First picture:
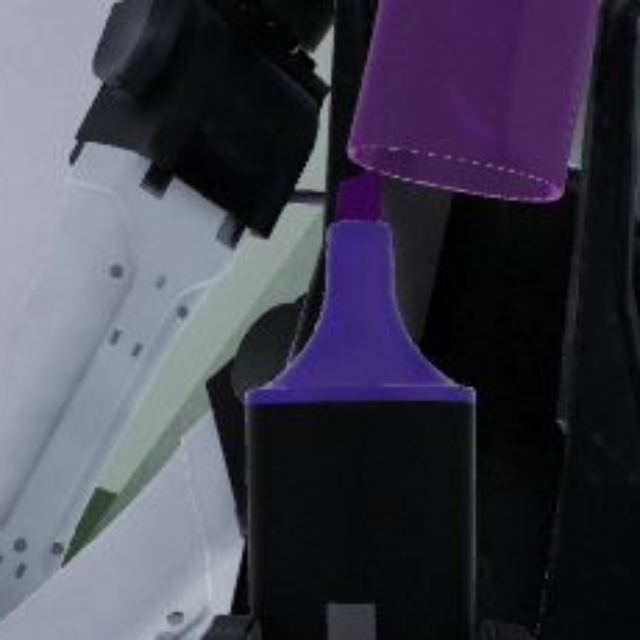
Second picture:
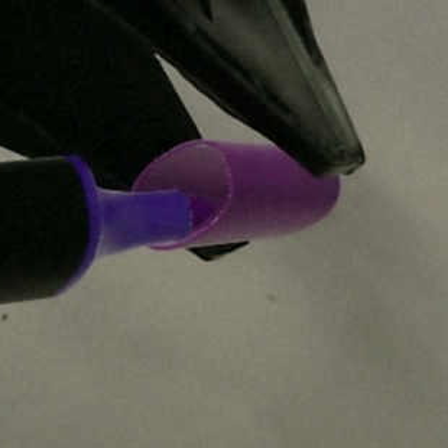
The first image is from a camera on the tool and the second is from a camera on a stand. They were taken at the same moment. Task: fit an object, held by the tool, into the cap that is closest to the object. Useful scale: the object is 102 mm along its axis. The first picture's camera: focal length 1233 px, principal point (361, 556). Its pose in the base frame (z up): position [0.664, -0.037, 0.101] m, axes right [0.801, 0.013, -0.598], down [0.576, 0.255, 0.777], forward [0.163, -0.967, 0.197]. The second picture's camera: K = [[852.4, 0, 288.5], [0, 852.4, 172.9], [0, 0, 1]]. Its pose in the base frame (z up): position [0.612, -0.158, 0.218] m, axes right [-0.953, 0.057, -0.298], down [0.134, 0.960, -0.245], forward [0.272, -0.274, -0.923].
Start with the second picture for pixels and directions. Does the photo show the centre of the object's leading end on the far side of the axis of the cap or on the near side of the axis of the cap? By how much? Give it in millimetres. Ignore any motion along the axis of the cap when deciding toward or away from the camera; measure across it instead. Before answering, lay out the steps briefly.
The second picture: leading end at (215, 211), cap at (177, 196)
The first picture: leading end at (360, 170), cap at (454, 174)
Let g be the gap along the axis, d the offset away from the second picture's camera, and s the offset downward in the second picture
s ≈ 2.7 mm
In the second picture it looks -5.9 mm out along the axis: 0.74 g + 0.67 d - 0.01 s = -5.9
In the first picture it looks -11.0 mm across the axis (right is positive): 0.97 d + 0.25 s = -11.0
Solving: g = 3.0 mm, d = -12.0 mm
Answer: 12.0 mm to the near side
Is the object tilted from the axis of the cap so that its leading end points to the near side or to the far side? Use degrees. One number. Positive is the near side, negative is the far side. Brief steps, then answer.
If it were straight, the object would be seen about 45° from end-on
It's seen about 57° from end-on
Its rear end leans 57 - 45 = 12° to the far side, so its leading end points to the near side
Answer: 12
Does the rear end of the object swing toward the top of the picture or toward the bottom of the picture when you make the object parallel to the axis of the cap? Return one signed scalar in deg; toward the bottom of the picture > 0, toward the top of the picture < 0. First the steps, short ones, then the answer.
Leading end at (215, 211)
30 mm back along its center line: (32, 232)
If it were straight, that would be at (53, 219)
The difference has a component of 13.2 px toward the bottom of the picture
At about 7.41 px/mm, that's 13.2 / 7.41 = 1.8 mm
Its rear end leans asin(1.8 / 30) = 3° that way, so its leading end points toward the top of the picture
Answer: -3
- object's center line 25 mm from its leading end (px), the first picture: (361, 382)
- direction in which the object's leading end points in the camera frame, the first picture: [-0.01, -1.00, -0.07]
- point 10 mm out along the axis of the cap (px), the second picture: (131, 197)
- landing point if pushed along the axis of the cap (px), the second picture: (228, 210)
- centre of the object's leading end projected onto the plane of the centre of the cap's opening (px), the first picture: (365, 144)
